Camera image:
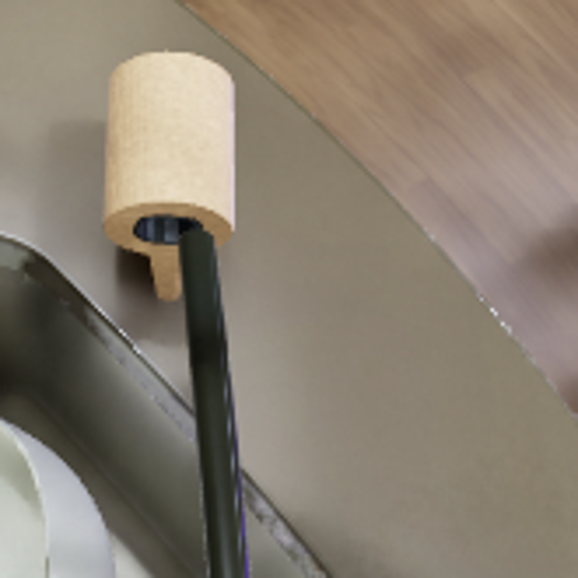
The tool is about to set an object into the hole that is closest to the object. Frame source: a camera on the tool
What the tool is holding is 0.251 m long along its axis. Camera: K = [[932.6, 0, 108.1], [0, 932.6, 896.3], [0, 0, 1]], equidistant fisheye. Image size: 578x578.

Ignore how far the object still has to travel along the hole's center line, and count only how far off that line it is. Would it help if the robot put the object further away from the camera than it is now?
Yes
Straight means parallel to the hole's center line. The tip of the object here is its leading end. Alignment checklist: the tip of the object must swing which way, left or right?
right
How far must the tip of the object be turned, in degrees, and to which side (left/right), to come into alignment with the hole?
5 degrees, right
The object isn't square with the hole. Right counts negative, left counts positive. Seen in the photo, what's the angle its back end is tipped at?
-5°
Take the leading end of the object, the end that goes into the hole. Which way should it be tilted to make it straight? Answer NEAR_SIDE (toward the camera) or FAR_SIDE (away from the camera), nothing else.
NEAR_SIDE
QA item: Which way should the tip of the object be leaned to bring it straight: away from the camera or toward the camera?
The tip should be leaned 13° toward the camera.
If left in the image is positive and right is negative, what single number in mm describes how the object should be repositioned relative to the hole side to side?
+5.9 mm
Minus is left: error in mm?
5.9 mm
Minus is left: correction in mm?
-5.9 mm
